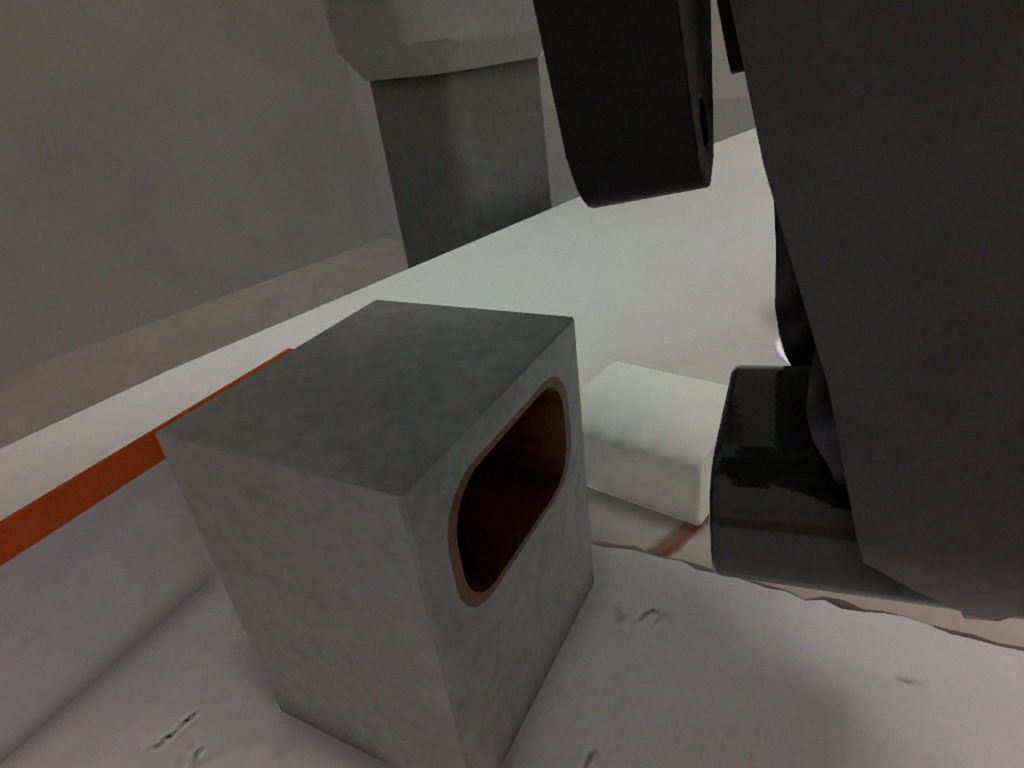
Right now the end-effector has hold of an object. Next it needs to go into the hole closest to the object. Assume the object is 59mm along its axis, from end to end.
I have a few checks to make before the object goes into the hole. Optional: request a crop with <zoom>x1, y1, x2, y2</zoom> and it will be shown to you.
<zoom>400, 140, 950, 690</zoom>
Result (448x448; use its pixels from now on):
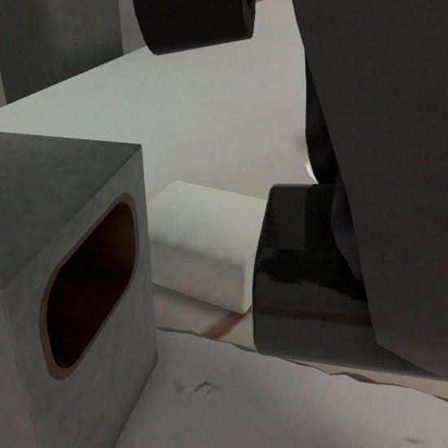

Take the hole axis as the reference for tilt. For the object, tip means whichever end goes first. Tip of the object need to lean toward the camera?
No

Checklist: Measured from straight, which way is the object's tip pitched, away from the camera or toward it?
The tip is pitched 2° toward the camera.

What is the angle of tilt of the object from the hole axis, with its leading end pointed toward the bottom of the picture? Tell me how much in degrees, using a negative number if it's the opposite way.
6

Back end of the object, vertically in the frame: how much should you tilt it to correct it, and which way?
6°, down

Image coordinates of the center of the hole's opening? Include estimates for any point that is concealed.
(97, 279)

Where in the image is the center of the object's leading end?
(264, 261)

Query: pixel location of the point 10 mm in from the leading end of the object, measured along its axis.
(323, 266)

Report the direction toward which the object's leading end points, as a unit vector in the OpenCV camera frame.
[-0.91, -0.03, 0.41]

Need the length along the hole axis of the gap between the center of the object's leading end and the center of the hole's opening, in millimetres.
32

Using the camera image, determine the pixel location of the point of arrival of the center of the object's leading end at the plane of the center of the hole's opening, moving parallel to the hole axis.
(106, 233)

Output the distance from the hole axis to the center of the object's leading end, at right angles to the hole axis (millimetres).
10
